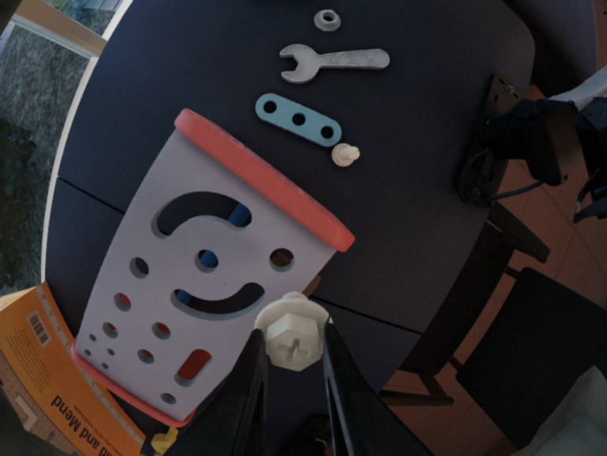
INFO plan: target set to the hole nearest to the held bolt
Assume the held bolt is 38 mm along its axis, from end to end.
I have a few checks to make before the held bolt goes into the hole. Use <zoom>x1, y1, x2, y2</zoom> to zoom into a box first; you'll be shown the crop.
<zoom>200, 210, 360, 370</zoom>
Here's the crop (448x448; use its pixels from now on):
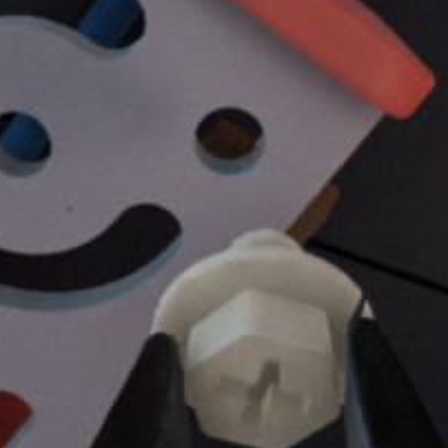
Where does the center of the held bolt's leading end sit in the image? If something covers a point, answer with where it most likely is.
(263, 258)
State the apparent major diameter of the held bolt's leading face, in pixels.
73 px
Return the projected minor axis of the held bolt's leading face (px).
62 px
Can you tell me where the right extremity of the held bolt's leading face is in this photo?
(299, 256)
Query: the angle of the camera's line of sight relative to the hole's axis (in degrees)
20 degrees
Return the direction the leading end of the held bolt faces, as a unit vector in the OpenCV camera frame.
[-0.02, -0.25, 0.97]
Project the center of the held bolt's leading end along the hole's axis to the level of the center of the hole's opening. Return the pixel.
(255, 182)
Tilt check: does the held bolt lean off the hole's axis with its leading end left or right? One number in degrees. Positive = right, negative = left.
3
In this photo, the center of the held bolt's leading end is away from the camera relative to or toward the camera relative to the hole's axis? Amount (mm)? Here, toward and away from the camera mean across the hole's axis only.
away, 9.8 mm
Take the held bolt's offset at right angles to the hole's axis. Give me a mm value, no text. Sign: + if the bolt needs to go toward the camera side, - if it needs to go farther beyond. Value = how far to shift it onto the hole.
9.8
